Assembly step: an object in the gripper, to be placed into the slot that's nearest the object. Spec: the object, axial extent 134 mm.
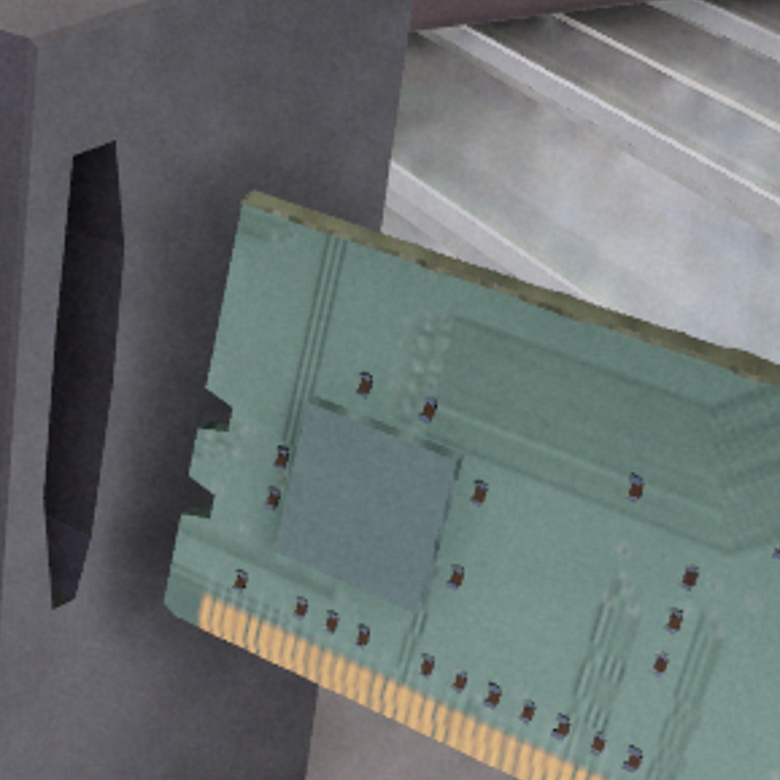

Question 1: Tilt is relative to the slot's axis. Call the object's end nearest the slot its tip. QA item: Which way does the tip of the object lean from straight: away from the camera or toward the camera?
The tip leans 11° toward the camera.
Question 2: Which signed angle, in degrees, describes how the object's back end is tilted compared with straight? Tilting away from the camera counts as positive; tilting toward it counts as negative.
+11°
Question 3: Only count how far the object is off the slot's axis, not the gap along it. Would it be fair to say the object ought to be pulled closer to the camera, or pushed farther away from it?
pulled
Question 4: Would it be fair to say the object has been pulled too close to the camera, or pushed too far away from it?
pushed
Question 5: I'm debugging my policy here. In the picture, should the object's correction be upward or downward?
Downward
